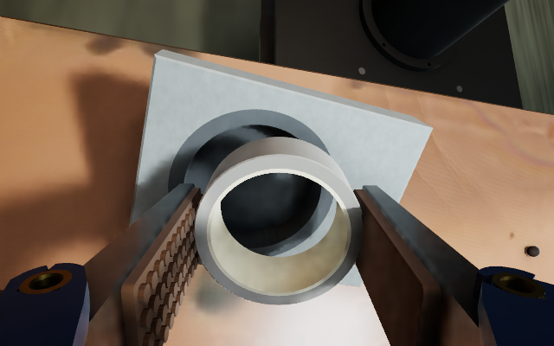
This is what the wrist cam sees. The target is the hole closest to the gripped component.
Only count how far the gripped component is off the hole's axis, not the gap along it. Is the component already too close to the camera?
No
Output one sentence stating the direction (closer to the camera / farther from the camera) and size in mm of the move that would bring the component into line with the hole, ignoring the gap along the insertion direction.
Move it 2 mm closer to the camera.
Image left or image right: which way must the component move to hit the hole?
Image left
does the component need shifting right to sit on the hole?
no
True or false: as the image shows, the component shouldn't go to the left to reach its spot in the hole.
False
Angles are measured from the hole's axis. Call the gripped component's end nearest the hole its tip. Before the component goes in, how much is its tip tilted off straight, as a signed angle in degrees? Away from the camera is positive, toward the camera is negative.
+5°
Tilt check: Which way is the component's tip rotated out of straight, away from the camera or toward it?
The tip is rotated 5° away from the camera.
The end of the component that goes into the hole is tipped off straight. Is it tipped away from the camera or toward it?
away
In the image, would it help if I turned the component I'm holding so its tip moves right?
No
